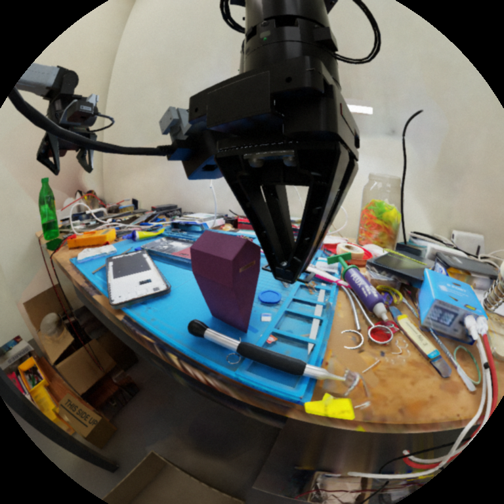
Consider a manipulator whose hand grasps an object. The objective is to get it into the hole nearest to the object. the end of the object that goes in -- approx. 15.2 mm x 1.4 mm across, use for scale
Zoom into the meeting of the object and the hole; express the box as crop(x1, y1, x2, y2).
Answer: crop(230, 180, 360, 310)
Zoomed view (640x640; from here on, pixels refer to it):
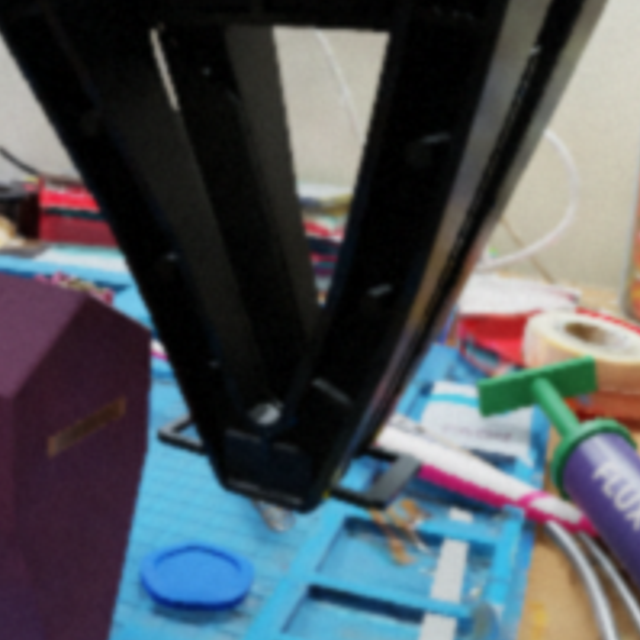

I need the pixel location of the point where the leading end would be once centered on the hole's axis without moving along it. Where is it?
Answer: (170,450)

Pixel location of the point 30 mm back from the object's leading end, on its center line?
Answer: (383,479)

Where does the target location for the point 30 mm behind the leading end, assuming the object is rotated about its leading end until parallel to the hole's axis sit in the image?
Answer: (385,476)

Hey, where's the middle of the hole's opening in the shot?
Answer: (88,425)

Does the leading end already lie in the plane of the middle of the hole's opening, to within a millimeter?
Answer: no

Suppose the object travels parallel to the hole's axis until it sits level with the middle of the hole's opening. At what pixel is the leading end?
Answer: (98,396)

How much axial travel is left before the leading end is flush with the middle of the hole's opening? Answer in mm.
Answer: 14 mm

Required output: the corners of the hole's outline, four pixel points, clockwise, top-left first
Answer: (54,436), (119,400), (119,415), (54,452)

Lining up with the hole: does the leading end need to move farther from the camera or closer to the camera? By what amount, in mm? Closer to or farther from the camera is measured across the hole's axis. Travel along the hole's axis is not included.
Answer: 0 mm

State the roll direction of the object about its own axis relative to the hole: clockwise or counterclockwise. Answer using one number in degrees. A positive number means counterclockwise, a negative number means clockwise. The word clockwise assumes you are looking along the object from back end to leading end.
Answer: -0.9

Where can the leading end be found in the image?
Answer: (181,419)
